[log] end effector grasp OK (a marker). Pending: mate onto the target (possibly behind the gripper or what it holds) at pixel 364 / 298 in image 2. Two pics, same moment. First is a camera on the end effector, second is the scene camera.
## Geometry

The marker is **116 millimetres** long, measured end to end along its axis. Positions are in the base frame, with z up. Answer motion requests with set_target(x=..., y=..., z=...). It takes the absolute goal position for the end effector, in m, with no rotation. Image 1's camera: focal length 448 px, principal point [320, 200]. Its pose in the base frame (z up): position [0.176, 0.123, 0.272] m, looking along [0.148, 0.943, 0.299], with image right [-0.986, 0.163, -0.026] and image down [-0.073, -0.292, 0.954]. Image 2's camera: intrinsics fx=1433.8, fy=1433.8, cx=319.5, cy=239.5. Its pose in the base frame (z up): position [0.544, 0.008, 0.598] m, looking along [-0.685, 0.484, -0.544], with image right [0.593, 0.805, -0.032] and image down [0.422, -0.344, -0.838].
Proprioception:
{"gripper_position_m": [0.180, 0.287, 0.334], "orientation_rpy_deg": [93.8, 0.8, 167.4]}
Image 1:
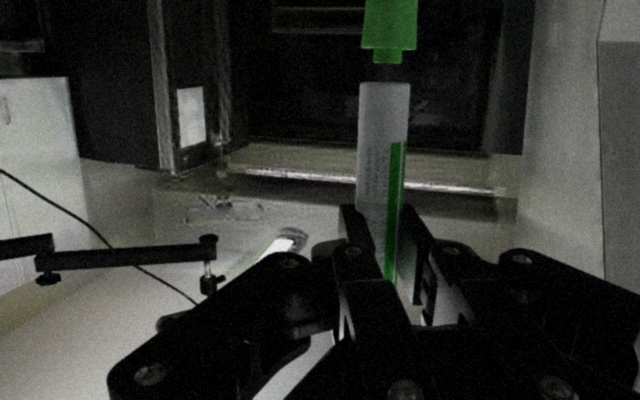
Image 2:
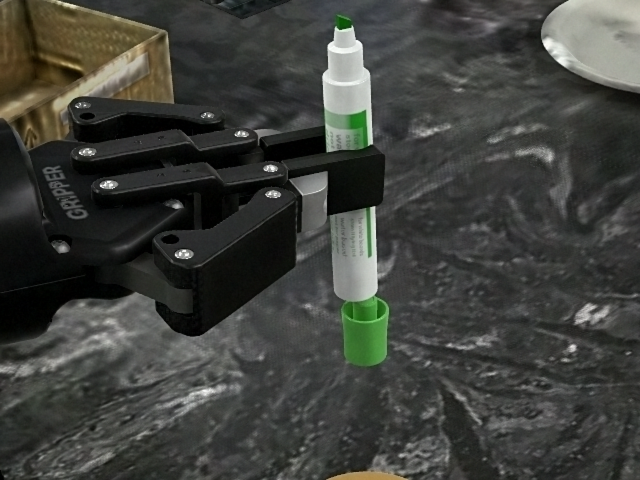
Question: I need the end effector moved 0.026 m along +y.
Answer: set_target(x=0.180, y=0.313, z=0.334)
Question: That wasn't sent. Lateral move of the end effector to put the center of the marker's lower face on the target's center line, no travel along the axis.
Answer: set_target(x=0.180, y=0.291, z=0.334)
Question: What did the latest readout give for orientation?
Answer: [93.8, 0.8, 167.4]
